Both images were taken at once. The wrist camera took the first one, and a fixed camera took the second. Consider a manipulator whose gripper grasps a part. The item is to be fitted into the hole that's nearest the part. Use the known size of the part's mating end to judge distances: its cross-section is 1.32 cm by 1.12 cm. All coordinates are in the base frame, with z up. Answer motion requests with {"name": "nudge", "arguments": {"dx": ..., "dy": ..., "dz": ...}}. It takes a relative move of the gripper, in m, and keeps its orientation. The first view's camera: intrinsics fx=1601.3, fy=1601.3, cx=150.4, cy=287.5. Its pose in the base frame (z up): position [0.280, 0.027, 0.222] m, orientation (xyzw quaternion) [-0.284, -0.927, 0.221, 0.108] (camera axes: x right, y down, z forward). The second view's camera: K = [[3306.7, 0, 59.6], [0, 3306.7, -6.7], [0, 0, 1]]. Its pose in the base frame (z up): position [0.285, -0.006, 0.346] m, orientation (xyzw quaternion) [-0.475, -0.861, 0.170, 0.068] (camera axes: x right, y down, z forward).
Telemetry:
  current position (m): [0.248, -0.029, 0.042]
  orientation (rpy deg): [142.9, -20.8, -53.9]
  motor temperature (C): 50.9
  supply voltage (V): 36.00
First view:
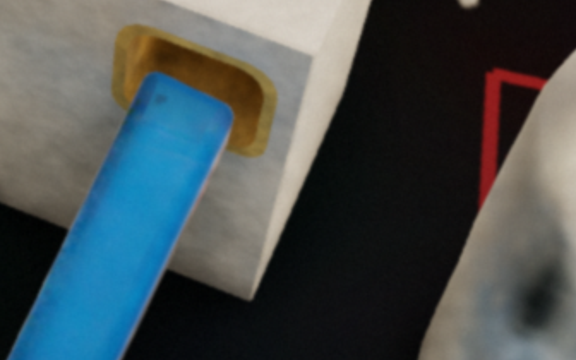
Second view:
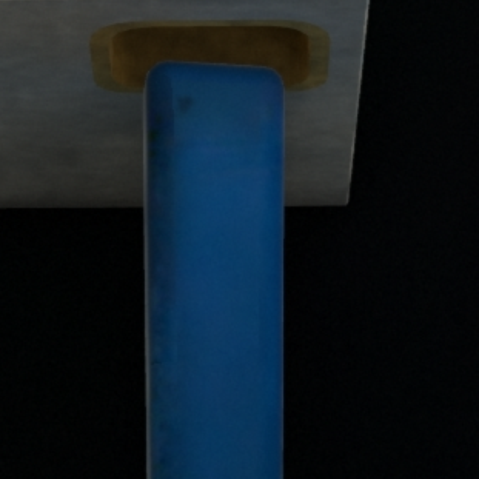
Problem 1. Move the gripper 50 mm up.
{"name": "nudge", "arguments": {"dx": 0.000, "dy": 0.000, "dz": 0.050}}
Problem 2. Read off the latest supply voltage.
36.00 V
